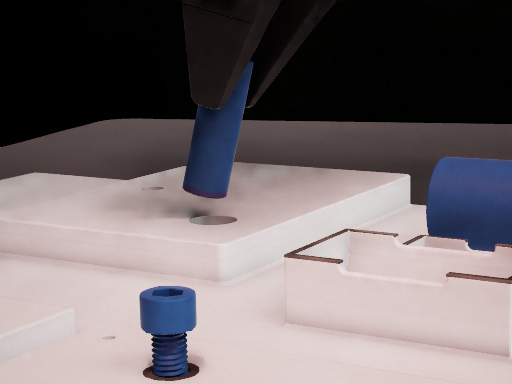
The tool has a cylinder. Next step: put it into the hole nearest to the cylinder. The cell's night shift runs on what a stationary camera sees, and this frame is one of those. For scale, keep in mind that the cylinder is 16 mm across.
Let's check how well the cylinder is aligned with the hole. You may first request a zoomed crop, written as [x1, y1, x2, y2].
[130, 100, 320, 290]
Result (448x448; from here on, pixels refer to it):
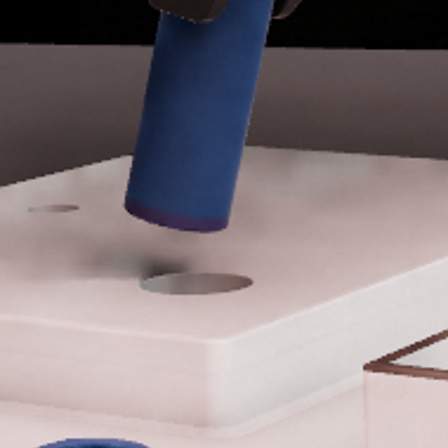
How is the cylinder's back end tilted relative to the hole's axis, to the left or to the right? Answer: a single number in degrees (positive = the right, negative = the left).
+13
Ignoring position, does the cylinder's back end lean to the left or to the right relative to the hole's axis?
right
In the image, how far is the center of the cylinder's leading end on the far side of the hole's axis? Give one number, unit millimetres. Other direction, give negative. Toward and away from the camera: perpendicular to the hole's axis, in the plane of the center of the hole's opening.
+4.8
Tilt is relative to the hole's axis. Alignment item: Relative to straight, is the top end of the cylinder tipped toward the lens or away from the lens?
The top end is tipped 3° toward the lens.
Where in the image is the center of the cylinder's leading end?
(175, 218)
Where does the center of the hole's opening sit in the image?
(196, 282)
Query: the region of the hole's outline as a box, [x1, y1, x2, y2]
[140, 271, 252, 294]
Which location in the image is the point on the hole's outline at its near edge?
(196, 294)
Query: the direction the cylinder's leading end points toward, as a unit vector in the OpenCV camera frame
[-0.20, 0.96, 0.21]
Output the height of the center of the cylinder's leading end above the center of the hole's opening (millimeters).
9.1
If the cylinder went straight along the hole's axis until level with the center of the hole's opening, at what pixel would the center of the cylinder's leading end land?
(177, 277)
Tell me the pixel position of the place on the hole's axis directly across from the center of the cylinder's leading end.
(194, 223)
